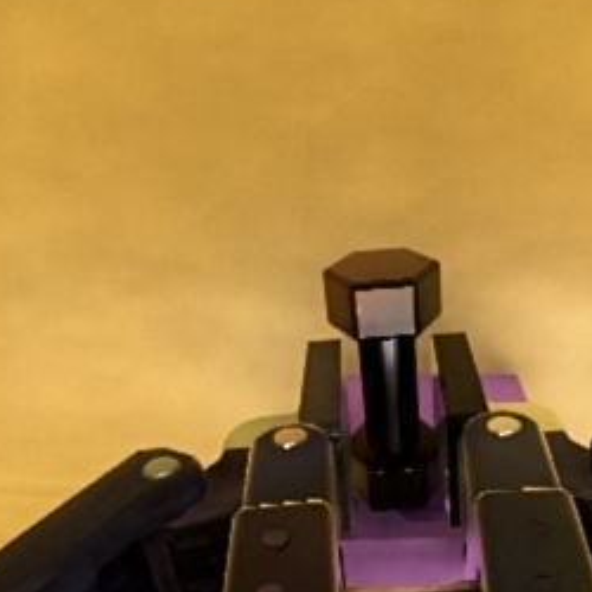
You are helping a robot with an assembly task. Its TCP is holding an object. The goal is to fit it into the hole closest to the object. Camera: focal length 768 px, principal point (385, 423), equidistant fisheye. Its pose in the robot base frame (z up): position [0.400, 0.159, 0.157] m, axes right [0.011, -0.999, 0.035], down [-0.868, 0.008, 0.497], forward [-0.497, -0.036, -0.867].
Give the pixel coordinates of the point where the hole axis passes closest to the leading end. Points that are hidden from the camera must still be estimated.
(436, 480)
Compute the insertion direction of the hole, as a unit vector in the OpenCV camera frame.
[-0.01, 0.87, 0.50]
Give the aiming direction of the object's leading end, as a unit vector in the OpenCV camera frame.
[0.06, 0.85, 0.52]
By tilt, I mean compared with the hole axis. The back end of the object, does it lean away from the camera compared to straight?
No
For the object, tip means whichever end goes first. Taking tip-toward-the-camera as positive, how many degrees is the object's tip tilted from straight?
-2 degrees
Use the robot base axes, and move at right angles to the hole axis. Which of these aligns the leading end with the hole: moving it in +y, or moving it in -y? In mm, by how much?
8.6 mm -y
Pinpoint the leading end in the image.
(396, 486)
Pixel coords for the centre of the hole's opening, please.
(436, 486)
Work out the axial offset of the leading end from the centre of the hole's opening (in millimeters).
1.4
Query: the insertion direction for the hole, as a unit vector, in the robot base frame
[-1.00, 0.00, 0.00]
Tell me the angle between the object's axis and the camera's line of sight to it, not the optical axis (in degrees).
54
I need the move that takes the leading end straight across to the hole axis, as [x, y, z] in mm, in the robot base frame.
[0.0, -8.6, -2.1]
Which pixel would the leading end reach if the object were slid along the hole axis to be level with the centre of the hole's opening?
(396, 492)
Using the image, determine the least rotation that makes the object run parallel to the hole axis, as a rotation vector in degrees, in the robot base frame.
[0, 2, -4]
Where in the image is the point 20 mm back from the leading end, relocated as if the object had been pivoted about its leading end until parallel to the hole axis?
(398, 402)
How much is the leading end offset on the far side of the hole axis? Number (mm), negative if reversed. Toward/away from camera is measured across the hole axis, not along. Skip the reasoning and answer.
-2.8
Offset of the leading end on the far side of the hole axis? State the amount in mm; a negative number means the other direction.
-2.8
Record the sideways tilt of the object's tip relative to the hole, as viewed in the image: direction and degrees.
Right, 4°
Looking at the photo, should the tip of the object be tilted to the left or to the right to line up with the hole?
To the left.
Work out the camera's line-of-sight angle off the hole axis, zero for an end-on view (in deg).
56
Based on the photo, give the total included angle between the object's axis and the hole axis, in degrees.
5
